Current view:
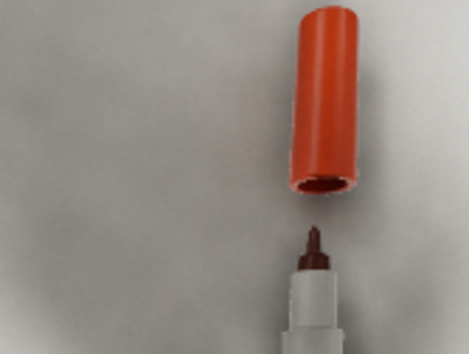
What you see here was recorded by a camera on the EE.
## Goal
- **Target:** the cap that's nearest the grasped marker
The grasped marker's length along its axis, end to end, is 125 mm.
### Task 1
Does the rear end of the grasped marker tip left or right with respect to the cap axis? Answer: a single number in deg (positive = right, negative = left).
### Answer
+1
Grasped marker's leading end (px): [314, 223]
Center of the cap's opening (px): [322, 185]
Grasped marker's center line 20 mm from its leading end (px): [313, 306]
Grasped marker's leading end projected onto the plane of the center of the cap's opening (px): [315, 186]
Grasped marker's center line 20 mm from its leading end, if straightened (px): [311, 307]
